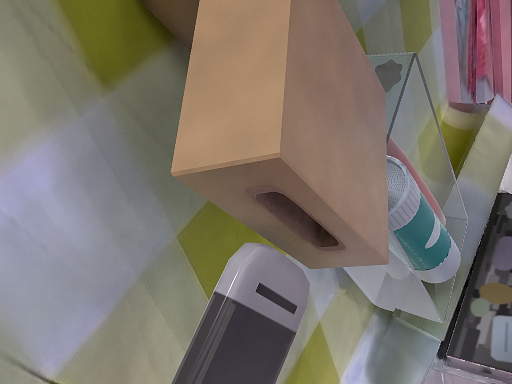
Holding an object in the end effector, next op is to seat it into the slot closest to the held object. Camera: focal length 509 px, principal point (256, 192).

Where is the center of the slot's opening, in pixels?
(301, 222)
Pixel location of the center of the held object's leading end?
(283, 257)
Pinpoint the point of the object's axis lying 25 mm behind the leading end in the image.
(239, 358)
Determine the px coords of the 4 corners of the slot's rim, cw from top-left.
(249, 195), (281, 190), (343, 245), (316, 247)
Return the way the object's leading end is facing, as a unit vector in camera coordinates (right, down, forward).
[0.41, -0.88, 0.24]
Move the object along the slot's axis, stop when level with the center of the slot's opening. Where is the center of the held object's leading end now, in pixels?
(285, 236)
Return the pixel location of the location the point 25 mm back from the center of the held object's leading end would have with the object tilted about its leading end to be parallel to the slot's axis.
(276, 368)
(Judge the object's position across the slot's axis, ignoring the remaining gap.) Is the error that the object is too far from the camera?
Yes
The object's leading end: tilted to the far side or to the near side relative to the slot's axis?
Near side
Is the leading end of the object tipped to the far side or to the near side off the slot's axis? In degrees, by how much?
Near side, 7.2°
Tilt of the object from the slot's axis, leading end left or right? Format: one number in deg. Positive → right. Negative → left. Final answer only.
19.8
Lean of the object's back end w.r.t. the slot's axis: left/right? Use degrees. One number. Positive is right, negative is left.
-19.8
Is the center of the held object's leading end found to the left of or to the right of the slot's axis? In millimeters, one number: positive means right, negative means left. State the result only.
-3.6
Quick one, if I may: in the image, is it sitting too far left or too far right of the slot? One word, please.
left
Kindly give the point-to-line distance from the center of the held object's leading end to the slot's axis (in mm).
10.4 mm
